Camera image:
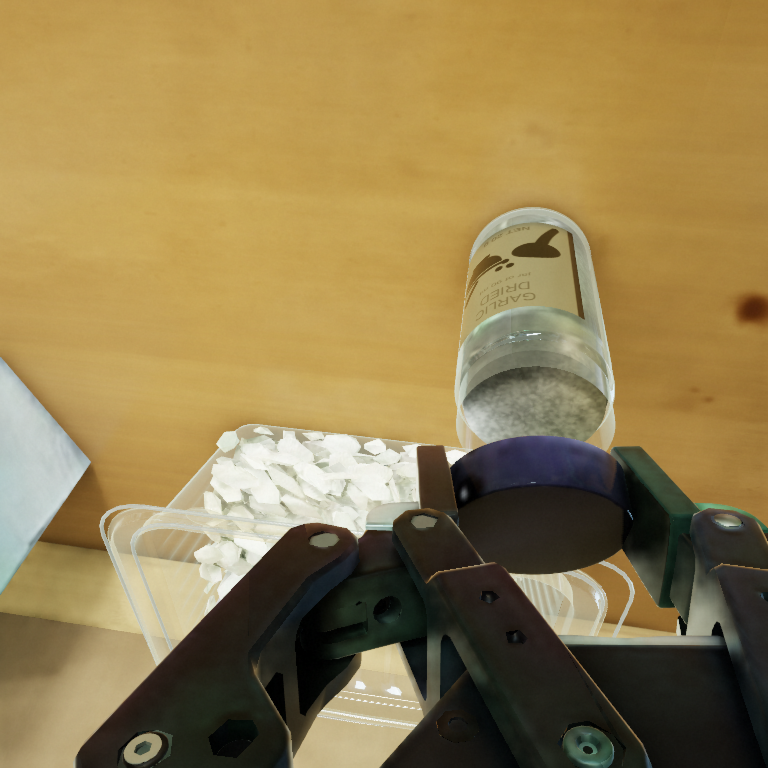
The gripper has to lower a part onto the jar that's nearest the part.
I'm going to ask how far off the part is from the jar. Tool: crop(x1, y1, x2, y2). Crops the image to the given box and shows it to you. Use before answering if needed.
crop(380, 300, 740, 660)
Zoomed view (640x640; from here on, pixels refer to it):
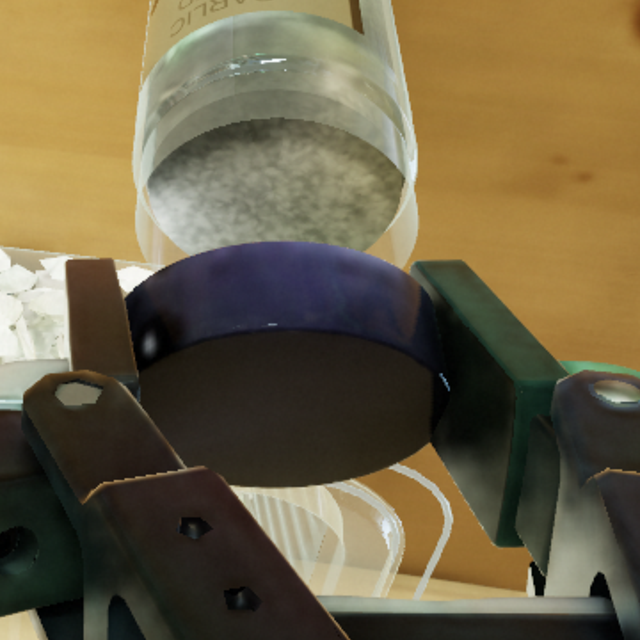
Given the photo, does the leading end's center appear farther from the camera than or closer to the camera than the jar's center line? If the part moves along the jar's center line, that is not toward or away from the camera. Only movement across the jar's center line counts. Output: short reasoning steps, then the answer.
Leading end at (270, 334), jar at (272, 190)
Gap along the axis ≈ 19.2 mm
Pushed straight on, it lands at (268, 241)
Its miss has a component of 50.4 px farther from the camera
Scale that way ≈ 5.0 px/mm
Offset = 50.4 / 5.0 = 10.1 mm
=> farther
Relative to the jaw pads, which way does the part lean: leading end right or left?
right
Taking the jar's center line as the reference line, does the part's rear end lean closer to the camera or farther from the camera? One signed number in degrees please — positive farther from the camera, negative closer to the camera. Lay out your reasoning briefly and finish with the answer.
If it were straight, the part would be seen about 47° from end-on
It's seen about 58° from end-on
Its rear end leans 58 - 47 = 11° farther from the camera, so its leading end points closer to the camera
=> 11
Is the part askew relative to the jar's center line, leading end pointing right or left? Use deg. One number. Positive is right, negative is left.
-3
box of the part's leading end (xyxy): [110, 239, 436, 411]
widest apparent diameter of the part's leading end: 326 px
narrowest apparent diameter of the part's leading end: 171 px
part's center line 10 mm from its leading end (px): (276, 397)
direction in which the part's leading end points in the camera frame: [0.07, -0.76, 0.65]
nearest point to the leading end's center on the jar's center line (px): (275, 282)
